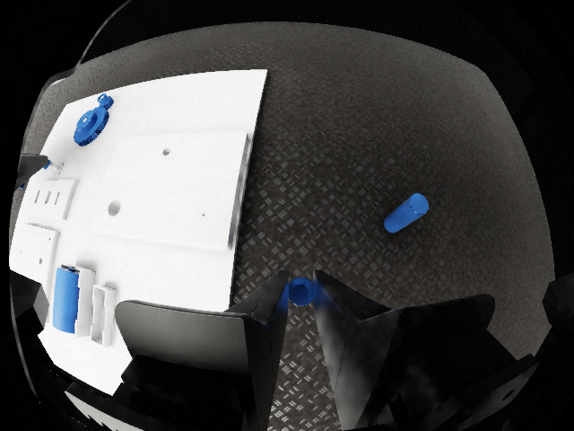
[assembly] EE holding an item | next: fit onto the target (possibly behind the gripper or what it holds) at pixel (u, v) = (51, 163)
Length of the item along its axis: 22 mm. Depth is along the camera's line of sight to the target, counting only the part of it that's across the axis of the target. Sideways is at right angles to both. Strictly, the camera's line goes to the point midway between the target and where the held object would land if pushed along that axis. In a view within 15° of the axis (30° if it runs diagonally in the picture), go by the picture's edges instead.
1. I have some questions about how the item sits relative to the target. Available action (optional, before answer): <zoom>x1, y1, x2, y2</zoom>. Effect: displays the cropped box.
<zoom>10, 110, 110, 210</zoom>
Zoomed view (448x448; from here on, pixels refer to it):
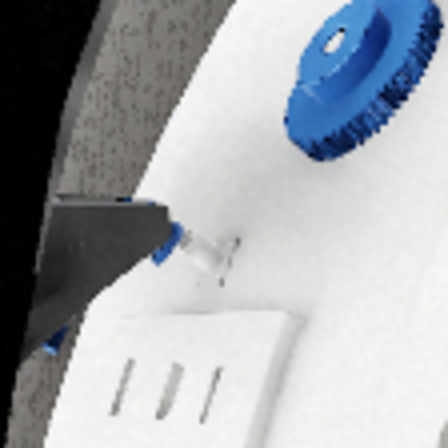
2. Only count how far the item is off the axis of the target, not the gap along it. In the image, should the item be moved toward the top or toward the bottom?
Top
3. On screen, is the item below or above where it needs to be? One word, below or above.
below
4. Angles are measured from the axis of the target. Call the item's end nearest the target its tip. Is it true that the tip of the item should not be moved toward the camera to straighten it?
Yes
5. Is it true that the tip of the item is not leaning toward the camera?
No
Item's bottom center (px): (170, 247)
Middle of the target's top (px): (185, 239)
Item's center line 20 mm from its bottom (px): (130, 205)
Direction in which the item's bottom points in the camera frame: [0.10, 0.49, 0.87]
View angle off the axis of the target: 65 deg
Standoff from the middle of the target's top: 4.1 mm
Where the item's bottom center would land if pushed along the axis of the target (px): (178, 253)
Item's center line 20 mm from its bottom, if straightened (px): (127, 215)
